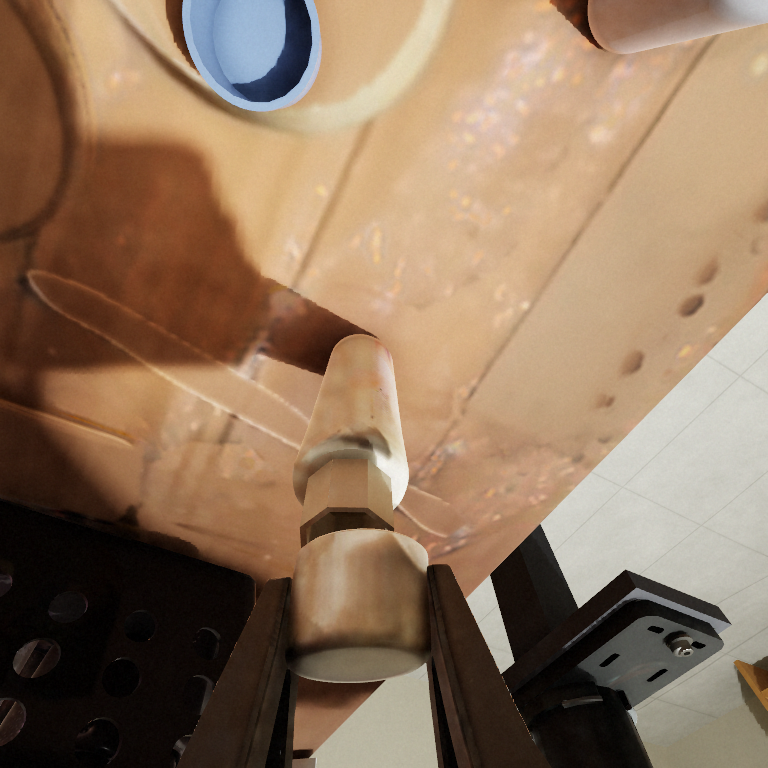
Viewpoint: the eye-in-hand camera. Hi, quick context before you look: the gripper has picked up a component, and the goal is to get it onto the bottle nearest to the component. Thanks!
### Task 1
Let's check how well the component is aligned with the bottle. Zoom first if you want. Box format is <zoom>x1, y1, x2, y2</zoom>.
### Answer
<zoom>220, 448, 540, 768</zoom>
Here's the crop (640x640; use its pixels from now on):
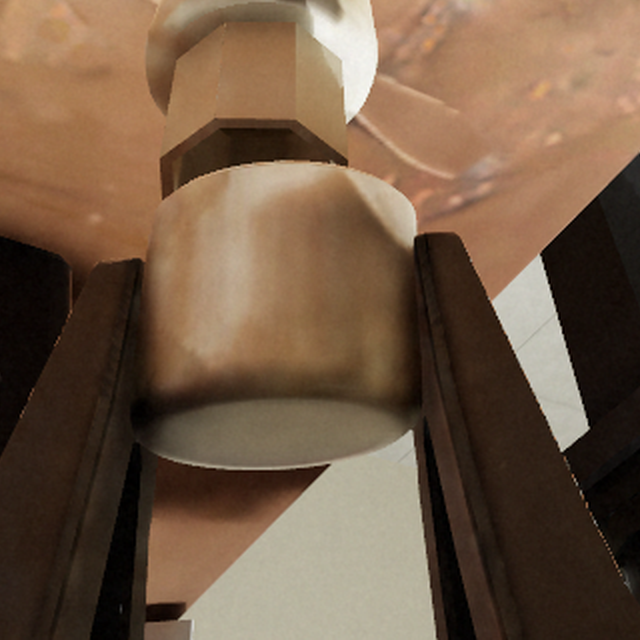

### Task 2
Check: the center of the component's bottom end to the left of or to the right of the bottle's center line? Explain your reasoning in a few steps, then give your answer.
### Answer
Leading end at [284, 216], bottle at [253, 186]
Gap along the axis ≈ 6.3 mm
Pushed straight on, it lands at [284, 170]
Its miss has a component of 30.8 px right
Scale that way ≈ 8.88 px/mm
Offset = 30.8 / 8.88 = 3.5 mm
=> right

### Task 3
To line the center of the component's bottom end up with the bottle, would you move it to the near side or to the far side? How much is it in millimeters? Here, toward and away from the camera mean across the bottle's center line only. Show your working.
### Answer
Leading end at [284, 216], bottle at [253, 186]
Gap along the axis ≈ 6.3 mm
Pushed straight on, it lands at [284, 170]
Its miss has a component of 16.6 px to the near side
Scale that way ≈ 6.22 px/mm
Offset = 16.6 / 6.22 = 2.7 mm
=> 2.7 mm to the far side

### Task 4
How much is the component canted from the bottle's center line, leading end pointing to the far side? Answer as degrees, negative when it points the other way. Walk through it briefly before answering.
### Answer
If it were straight, the component would be seen about 51° from end-on
It's seen about 67° from end-on
Its tail end leans 67 - 51 = 16° to the far side, so its leading end points to the near side
=> -16
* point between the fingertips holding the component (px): [279, 272]
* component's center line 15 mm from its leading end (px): [280, 374]
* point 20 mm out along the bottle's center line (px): [244, 357]
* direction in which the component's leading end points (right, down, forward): [-0.01, -0.71, 0.71]
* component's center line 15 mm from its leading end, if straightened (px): [282, 353]
